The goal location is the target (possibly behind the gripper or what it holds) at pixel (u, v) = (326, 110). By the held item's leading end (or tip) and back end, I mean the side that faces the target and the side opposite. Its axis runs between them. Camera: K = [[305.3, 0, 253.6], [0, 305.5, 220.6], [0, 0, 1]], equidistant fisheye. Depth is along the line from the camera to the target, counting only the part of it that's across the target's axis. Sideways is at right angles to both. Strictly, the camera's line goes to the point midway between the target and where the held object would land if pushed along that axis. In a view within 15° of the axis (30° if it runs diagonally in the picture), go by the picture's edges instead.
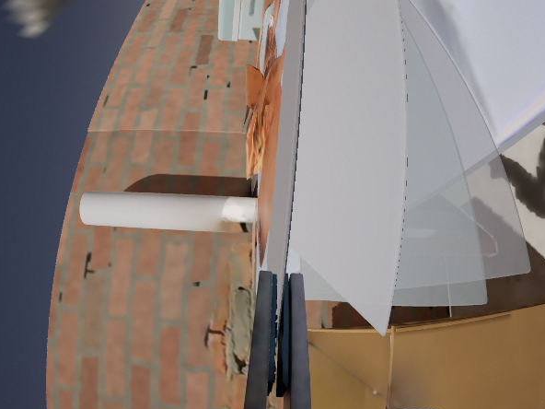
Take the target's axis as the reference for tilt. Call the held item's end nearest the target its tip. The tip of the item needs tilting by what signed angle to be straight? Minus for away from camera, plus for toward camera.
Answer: -6.0°
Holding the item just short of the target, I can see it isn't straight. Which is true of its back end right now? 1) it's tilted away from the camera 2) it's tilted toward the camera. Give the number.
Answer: 1
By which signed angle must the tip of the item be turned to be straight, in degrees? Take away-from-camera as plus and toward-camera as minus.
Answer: +6.0°
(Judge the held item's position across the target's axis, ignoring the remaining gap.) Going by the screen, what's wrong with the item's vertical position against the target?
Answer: It's low
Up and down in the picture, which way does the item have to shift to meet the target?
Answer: Up
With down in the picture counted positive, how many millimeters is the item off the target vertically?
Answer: 3.0 mm
